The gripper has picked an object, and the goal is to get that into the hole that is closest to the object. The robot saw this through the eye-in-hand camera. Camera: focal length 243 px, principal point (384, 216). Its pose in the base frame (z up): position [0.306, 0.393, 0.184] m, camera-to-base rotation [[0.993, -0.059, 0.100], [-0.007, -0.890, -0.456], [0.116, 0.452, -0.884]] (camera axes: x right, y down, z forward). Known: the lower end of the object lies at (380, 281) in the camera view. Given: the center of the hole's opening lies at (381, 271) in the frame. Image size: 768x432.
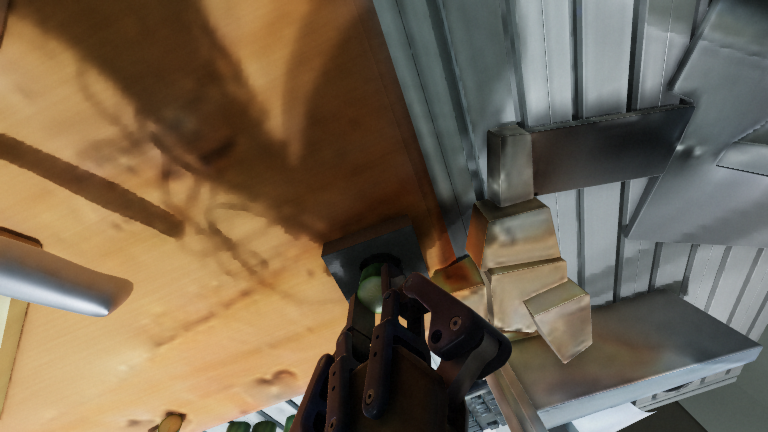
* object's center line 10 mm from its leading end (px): (379, 287)
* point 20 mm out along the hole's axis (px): (383, 287)
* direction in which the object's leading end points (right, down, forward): [0.05, -0.30, 0.95]
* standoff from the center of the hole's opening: 6.7 mm
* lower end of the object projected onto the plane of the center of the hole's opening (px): (379, 275)
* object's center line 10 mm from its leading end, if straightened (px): (381, 289)
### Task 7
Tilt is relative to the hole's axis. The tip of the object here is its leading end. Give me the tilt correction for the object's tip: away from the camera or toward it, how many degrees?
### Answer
Toward the camera, 11°
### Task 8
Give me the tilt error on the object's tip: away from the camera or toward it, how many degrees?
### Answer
Away from the camera, 11°
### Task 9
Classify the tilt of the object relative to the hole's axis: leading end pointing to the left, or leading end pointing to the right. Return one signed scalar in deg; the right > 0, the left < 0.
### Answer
8
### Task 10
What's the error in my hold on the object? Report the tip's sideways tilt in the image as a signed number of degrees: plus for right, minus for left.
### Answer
8°
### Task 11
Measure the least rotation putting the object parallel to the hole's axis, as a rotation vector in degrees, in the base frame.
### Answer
[10, 9, 0]
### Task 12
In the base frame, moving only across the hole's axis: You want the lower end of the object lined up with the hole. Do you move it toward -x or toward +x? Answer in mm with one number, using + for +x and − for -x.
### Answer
1.1
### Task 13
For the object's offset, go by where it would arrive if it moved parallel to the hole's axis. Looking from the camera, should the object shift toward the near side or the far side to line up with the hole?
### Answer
Near side
